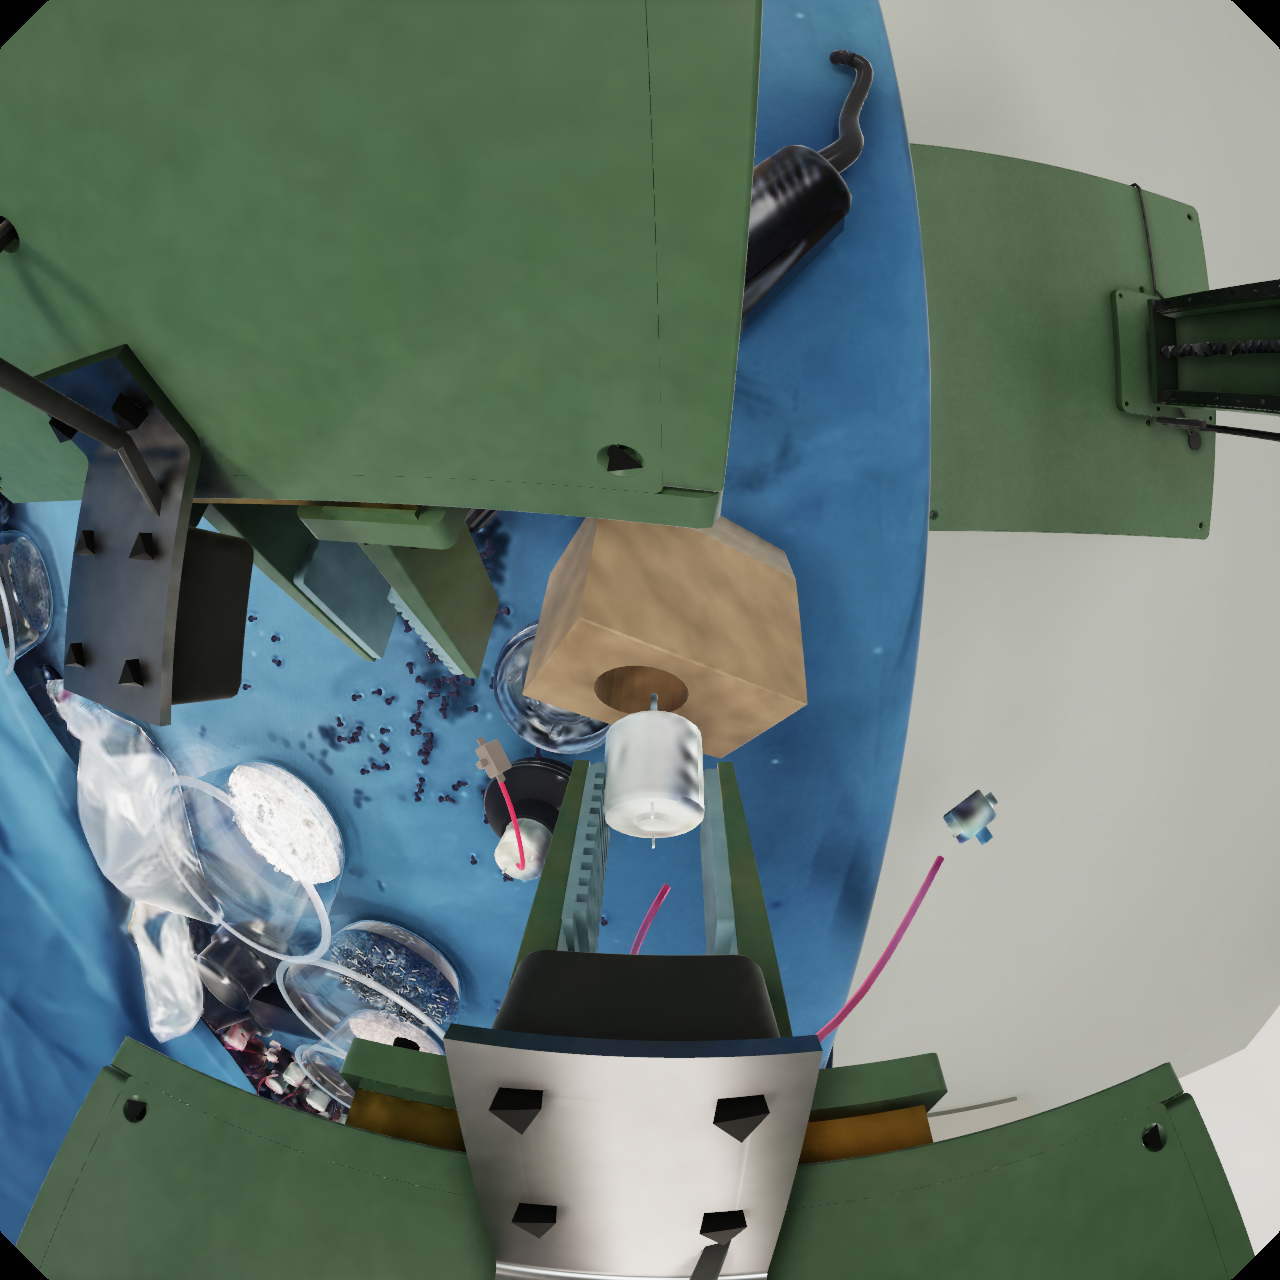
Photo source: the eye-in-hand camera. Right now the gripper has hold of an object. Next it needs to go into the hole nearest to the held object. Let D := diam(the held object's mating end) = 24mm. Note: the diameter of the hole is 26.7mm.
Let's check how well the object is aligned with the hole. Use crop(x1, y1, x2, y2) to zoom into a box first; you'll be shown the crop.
crop(380, 580, 950, 1150)
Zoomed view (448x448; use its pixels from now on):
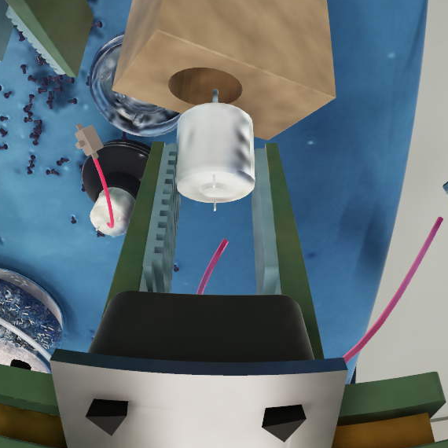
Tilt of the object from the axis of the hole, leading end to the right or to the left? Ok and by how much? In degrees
Left, 3°
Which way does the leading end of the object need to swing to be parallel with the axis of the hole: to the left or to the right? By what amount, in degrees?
Right, 3°
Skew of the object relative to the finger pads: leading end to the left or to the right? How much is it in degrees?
Left, 1°
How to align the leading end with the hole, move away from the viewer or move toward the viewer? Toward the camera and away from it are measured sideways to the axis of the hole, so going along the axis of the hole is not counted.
Away
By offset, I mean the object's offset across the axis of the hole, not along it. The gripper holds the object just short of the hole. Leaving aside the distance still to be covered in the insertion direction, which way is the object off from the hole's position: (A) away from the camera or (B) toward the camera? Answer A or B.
B
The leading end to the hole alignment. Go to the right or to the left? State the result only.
Left
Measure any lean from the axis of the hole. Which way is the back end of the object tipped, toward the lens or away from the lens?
Toward the lens
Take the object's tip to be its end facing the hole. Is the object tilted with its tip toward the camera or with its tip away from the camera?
It's tilted 6° with its tip away from the camera.
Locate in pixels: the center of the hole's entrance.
(205, 88)
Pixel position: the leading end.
(215, 90)
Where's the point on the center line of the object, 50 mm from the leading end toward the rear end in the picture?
(213, 232)
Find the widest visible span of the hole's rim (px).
75 px
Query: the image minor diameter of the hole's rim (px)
39 px
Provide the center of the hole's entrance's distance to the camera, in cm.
16.9 cm
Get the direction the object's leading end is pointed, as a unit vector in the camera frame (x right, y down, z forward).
[0.02, -0.74, 0.67]
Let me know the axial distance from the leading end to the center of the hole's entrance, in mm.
5 mm
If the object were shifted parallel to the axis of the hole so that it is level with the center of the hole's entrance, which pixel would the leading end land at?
(216, 76)
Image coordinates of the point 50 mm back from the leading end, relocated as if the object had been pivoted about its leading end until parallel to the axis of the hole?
(202, 237)
